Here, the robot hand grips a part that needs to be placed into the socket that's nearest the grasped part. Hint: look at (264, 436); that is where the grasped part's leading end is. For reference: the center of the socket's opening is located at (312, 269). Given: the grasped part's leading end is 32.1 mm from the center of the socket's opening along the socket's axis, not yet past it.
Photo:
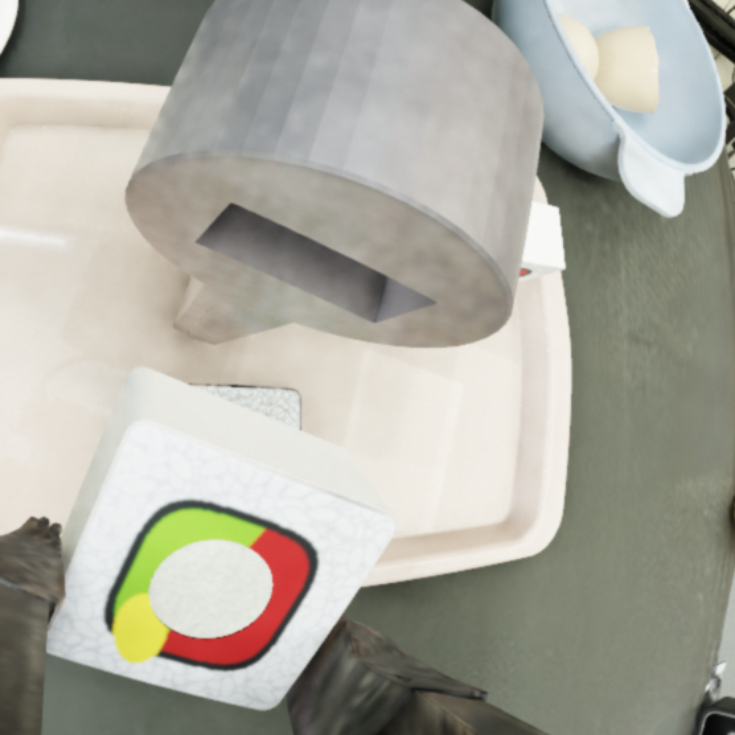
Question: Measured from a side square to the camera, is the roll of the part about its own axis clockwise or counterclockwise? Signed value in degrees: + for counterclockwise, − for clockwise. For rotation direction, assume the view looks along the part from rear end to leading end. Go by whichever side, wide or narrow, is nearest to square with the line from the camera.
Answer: -20

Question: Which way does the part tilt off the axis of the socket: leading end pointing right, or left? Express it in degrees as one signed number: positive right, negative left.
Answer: 8

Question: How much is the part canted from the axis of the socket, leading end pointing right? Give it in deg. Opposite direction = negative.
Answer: 8

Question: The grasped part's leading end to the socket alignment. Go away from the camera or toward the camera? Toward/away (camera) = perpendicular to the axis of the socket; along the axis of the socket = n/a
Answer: Away

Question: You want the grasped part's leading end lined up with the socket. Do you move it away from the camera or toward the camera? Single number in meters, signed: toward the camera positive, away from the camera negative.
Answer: -0.0197

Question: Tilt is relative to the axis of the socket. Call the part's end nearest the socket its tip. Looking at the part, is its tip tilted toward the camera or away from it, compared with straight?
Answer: toward

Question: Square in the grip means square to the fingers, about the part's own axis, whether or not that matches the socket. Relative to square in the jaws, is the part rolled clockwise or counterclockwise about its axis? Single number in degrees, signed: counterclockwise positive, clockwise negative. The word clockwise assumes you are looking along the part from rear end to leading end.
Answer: 1

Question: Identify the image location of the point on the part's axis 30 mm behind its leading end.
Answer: (173, 607)

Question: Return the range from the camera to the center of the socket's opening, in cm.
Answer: 11.6 cm

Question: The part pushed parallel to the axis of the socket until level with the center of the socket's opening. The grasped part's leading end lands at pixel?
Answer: (332, 224)

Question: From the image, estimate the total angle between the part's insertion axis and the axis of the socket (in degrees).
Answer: 24°
